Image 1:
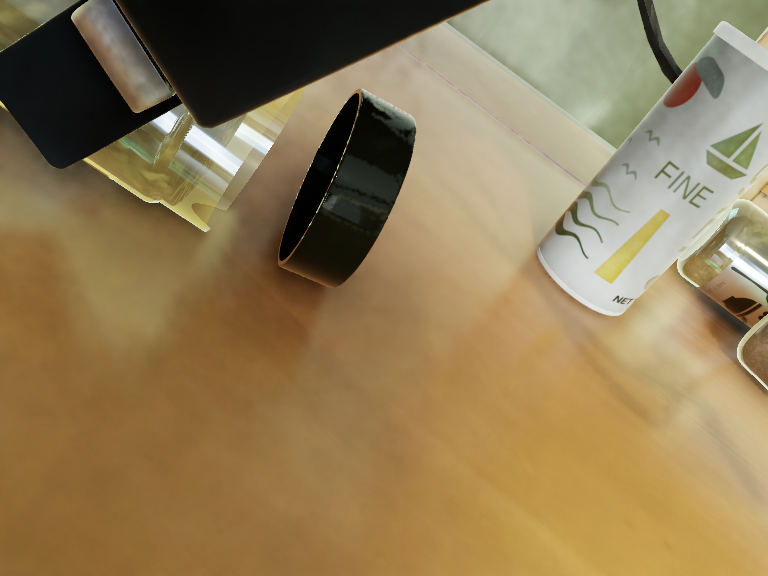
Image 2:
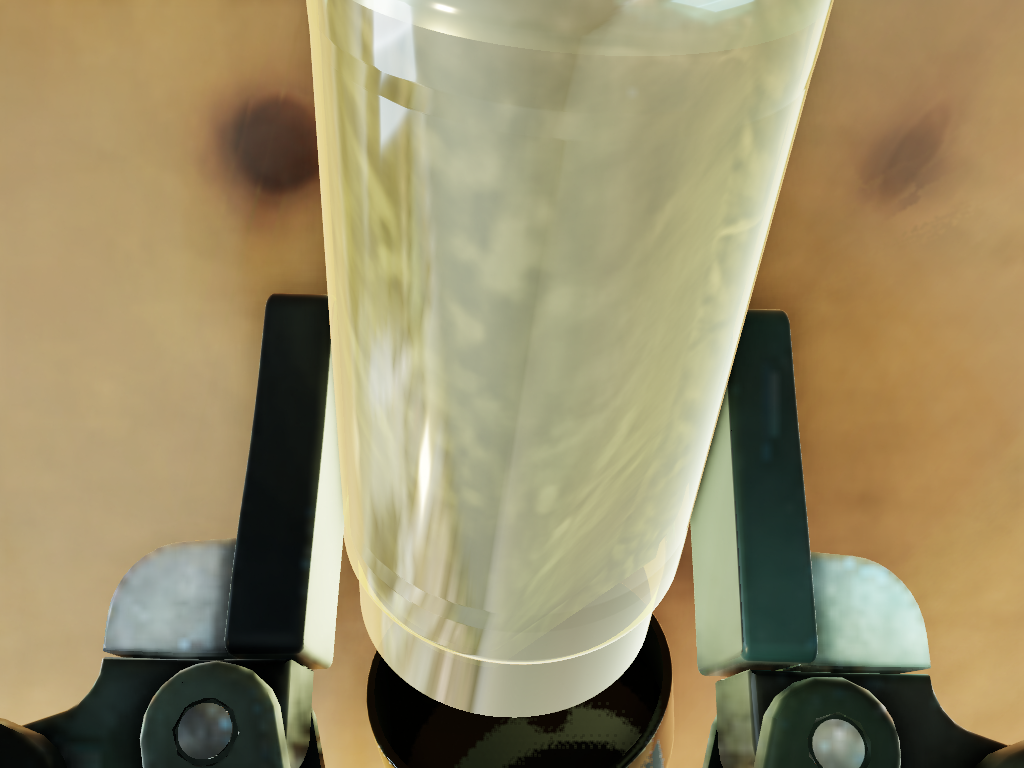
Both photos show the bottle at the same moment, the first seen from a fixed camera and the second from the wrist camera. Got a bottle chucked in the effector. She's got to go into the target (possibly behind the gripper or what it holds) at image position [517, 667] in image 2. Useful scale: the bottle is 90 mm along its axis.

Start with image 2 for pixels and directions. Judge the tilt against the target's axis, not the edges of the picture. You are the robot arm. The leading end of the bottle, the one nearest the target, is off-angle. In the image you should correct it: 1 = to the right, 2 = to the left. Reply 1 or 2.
1
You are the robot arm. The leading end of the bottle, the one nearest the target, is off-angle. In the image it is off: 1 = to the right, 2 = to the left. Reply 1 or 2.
2
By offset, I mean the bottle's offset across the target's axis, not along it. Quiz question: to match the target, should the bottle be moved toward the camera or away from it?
Toward it
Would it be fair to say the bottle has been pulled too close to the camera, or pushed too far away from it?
pushed
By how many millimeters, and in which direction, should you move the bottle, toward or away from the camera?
2.5 mm toward the camera
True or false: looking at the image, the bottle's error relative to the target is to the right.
True
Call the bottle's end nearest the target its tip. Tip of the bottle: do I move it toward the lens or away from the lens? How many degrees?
Toward the lens, 7°
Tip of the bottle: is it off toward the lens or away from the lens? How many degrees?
Away from the lens, 7°
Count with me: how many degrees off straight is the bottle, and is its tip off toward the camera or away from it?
7 degrees, away from the camera.
